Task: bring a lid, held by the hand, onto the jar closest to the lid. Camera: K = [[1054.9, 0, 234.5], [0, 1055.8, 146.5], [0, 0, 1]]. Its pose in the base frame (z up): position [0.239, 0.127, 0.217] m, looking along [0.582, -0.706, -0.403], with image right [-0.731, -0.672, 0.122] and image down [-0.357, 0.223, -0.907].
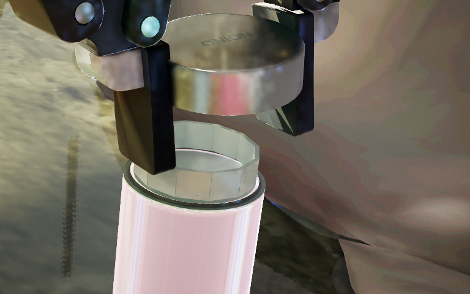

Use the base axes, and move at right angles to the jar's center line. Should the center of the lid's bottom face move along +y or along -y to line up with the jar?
-y
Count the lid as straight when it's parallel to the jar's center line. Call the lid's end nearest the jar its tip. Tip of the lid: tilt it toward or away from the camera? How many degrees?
Toward, 4°
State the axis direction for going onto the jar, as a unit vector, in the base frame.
[0.00, 0.00, -1.00]
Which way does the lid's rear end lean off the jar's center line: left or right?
Left
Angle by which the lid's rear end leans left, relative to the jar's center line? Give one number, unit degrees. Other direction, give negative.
5
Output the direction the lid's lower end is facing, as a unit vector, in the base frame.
[-0.02, -0.12, -0.99]
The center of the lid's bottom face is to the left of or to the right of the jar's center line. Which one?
Right
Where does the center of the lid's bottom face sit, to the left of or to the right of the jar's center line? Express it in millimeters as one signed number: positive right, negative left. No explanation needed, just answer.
5
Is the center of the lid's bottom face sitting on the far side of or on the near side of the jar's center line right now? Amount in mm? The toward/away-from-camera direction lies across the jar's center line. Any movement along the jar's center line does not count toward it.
8 mm to the near side
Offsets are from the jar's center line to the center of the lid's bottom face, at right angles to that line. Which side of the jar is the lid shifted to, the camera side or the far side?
The camera side, 8 mm.
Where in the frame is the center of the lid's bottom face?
(225, 82)
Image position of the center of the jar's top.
(198, 145)
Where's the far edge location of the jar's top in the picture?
(202, 121)
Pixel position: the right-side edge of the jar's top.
(261, 153)
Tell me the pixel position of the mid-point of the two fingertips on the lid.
(217, 148)
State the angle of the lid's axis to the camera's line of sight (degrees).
66
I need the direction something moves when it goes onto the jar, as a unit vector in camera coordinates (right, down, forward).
[-0.12, 0.91, 0.40]
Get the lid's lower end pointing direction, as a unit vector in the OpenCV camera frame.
[-0.03, 0.88, 0.47]
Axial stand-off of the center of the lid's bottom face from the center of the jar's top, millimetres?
24 mm
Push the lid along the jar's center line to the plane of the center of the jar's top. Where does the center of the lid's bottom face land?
(215, 159)
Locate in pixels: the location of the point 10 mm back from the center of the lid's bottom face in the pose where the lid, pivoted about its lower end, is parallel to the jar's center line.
(229, 48)
